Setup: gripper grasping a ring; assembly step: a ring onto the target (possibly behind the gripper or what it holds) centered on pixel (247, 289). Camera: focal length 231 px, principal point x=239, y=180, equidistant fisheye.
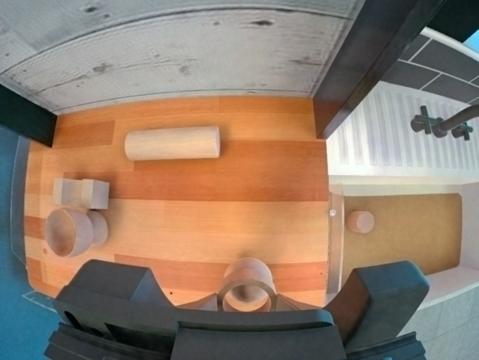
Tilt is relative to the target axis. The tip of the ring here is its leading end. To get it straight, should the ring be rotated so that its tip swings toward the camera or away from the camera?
Away from the camera
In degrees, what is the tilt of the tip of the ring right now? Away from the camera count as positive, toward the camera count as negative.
-10°
